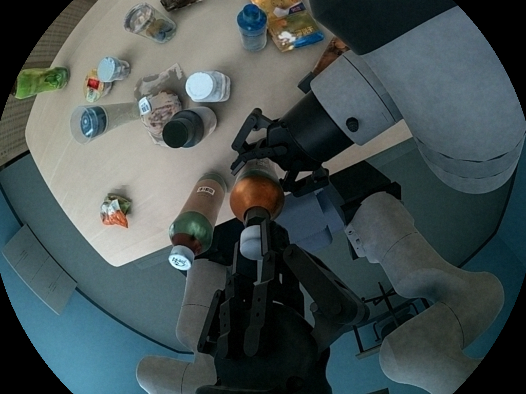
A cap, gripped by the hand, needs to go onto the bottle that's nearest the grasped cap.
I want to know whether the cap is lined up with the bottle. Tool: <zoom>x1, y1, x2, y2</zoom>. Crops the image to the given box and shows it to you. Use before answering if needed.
<zoom>200, 190, 300, 290</zoom>
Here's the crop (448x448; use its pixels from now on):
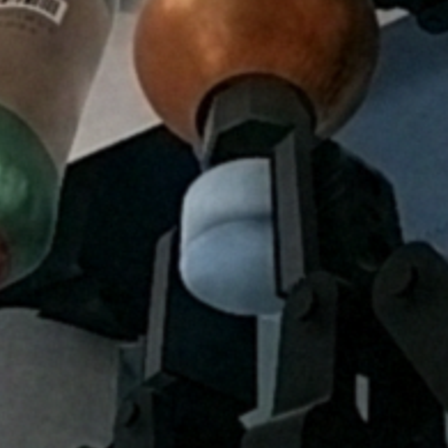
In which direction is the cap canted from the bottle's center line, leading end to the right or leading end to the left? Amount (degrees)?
left, 2°
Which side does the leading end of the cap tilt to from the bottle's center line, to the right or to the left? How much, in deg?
left, 2°
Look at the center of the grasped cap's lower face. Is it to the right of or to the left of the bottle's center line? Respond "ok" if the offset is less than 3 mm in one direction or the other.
ok
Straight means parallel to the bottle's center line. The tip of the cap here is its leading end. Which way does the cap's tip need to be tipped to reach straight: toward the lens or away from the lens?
Away from the lens, by 6°.
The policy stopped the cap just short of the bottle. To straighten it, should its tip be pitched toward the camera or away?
Its tip should be pitched away from the camera.
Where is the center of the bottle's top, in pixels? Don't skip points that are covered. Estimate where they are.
[257, 158]
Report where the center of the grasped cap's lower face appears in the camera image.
[256, 207]
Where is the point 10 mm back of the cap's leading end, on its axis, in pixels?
[257, 245]
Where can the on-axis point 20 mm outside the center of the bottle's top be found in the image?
[257, 220]
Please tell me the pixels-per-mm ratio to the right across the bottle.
4.6
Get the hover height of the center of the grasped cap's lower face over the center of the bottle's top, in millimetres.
16 mm
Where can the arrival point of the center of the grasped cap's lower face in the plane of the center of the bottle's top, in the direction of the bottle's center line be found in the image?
[256, 158]
